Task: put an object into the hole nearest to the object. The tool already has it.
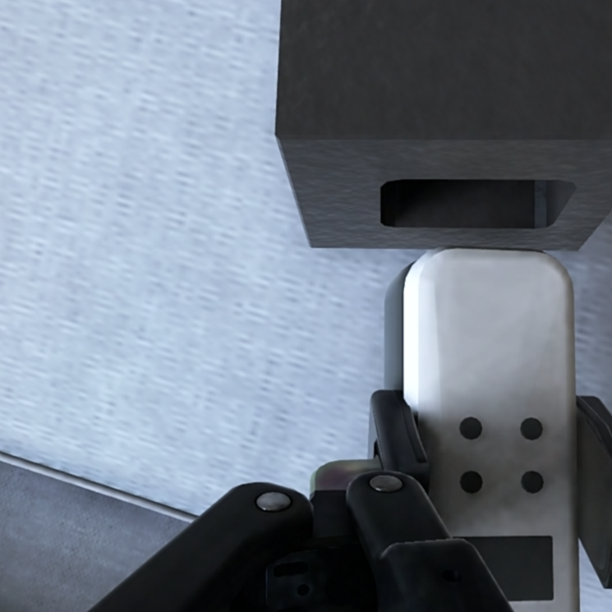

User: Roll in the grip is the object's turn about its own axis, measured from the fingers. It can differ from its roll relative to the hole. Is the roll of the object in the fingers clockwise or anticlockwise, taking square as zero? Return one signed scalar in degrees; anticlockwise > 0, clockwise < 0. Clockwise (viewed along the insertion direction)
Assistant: -9
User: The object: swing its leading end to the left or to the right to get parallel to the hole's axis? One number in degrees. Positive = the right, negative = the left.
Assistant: 1
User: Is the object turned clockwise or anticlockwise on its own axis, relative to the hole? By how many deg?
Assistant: 13 degrees clockwise
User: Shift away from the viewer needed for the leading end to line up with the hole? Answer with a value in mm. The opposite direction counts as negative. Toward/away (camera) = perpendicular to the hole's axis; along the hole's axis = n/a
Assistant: -16.3
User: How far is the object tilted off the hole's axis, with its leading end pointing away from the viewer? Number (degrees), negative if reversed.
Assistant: -5
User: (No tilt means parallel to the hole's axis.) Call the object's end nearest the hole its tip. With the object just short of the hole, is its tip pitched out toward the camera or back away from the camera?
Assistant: Out toward the camera
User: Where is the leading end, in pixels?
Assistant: (474, 256)
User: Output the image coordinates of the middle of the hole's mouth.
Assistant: (471, 205)
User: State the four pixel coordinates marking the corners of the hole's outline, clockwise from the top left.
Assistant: (379, 178), (582, 179), (550, 229), (380, 227)
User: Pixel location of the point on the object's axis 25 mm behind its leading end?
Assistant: (475, 375)
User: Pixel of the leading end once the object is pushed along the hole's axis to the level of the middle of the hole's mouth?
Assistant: (474, 231)
